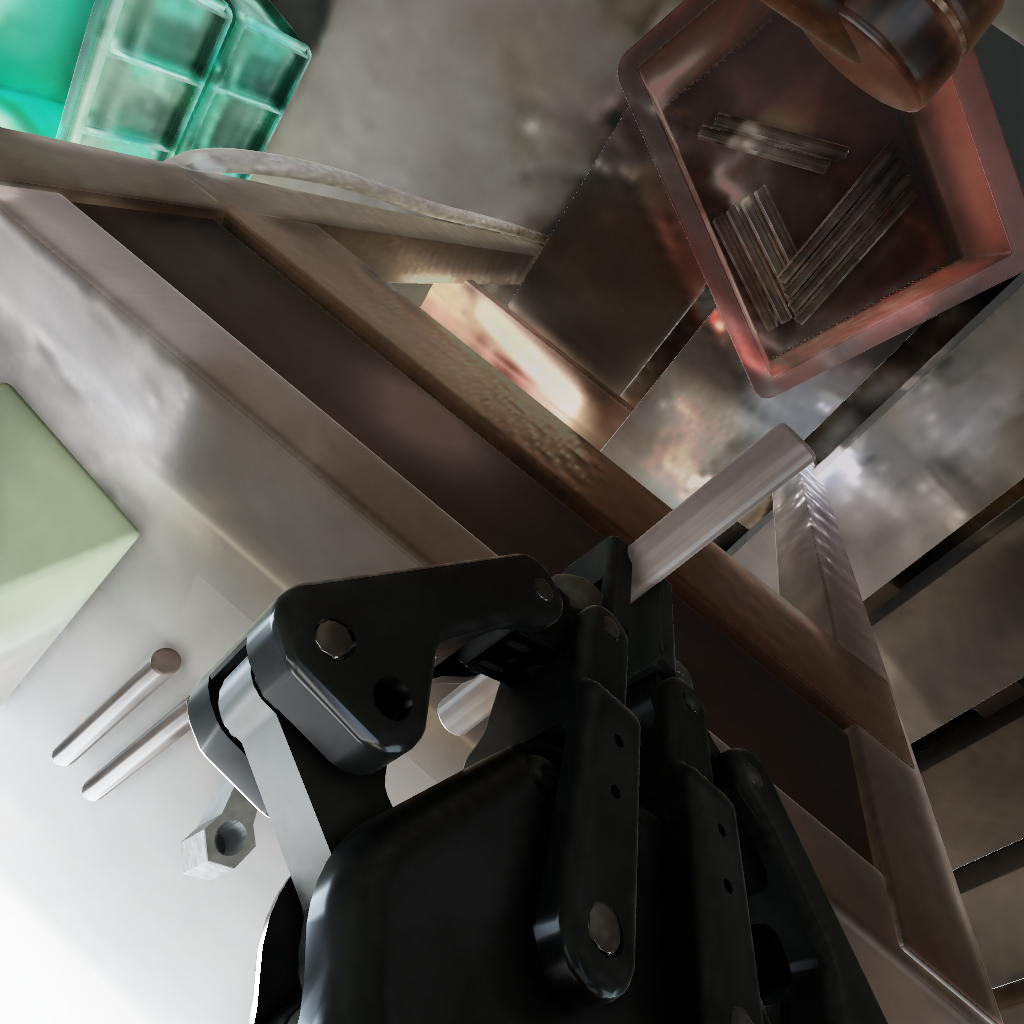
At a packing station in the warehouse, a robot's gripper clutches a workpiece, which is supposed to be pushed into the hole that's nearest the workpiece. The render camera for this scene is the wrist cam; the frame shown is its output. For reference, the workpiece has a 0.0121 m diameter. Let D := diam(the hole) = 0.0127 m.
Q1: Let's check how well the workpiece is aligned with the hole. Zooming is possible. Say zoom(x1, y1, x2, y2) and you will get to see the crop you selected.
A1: zoom(150, 550, 540, 940)
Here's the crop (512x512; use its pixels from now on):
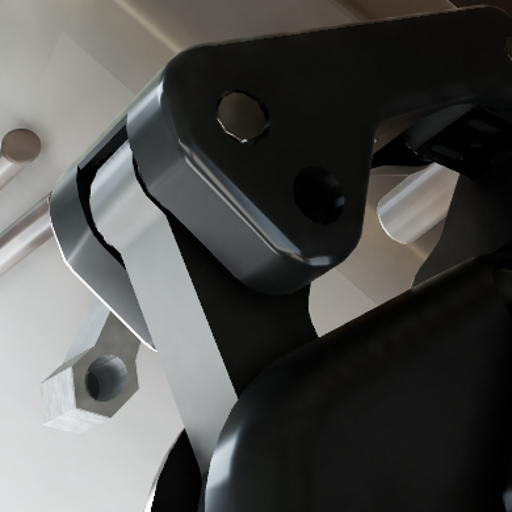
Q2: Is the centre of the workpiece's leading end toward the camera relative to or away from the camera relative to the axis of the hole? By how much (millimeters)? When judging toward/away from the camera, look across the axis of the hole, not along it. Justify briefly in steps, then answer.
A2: Leading end at (395,221), hole at (106,377)
Gap along the axis ≈ 126.2 mm
Pushed straight in, it lands at (129,361)
Its miss has a component of 27.2 px away from the camera
Scale that way ≈ 3.43 px/mm
Offset = 27.2 / 3.43 = 7.9 mm
Answer: 7.9 mm away
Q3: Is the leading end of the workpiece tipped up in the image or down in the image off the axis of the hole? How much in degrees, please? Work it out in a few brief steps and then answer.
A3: Leading end at (395,221)
10 mm back along its center line: (424,197)
If it were straight, that would be at (424,205)
The difference has a component of 7.1 px up in the image
At about 4.55 px/mm, that's 7.1 / 4.55 = 1.6 mm
Its tail end leans asin(1.6 / 10) = 9° that way, so its leading end points down in the image
Answer: 9° down
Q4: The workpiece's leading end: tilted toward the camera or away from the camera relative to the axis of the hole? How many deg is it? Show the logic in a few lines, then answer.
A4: If it were straight, the workpiece would be seen about 46° from end-on
It's seen about 55° from end-on
Its tail end leans 55 - 46 = 9° away from the camera, so its leading end points toward the camera
Answer: 9° toward
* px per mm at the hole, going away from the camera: 3.5
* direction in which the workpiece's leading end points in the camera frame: [-0.70, 0.64, 0.32]
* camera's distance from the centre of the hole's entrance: 29.1 cm
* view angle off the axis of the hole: 27°
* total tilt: 12°
